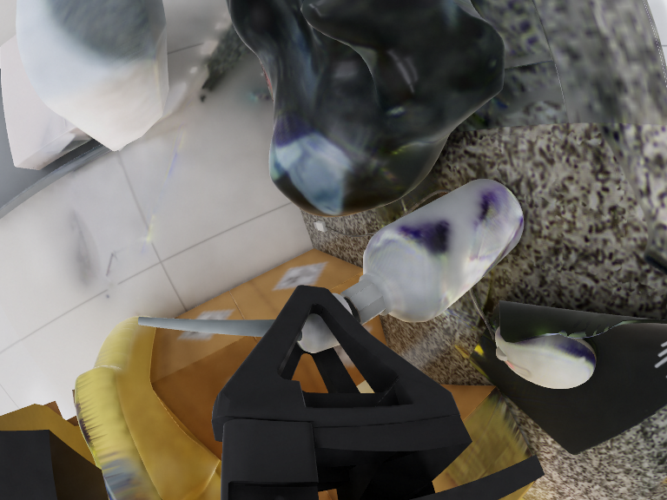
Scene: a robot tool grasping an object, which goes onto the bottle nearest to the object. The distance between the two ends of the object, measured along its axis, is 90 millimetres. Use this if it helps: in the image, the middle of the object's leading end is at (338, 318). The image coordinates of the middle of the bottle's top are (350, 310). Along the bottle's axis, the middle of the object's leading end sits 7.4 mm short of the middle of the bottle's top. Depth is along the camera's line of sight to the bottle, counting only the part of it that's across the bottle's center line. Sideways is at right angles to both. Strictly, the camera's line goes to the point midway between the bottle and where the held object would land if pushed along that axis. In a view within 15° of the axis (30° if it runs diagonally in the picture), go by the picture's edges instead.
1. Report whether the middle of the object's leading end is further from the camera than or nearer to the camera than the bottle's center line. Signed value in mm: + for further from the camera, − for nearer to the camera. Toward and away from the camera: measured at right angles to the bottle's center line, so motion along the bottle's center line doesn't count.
-0.2

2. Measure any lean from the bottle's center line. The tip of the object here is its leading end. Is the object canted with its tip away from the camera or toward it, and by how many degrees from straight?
Tip away from the camera, 17°

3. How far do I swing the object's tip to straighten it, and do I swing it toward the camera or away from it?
17°, toward the camera

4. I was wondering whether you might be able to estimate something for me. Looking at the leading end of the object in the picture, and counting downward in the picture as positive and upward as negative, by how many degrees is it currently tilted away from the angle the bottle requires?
+12°

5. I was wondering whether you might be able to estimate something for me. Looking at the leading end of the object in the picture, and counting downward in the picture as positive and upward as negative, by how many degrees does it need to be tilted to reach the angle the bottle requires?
-12°
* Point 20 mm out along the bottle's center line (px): (316, 330)
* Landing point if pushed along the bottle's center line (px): (350, 310)
